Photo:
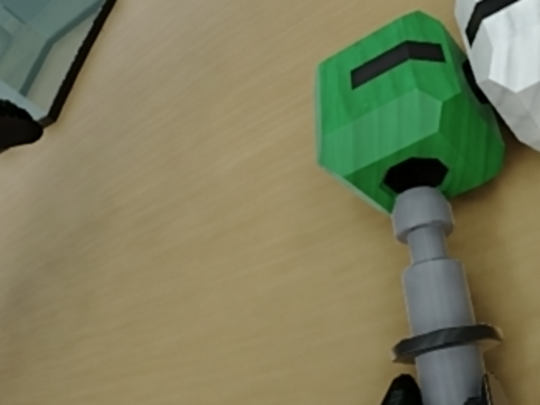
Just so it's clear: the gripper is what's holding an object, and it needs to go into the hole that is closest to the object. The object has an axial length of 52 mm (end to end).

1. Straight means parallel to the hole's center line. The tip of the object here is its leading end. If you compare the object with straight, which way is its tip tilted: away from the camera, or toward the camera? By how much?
Toward the camera, 7 degrees
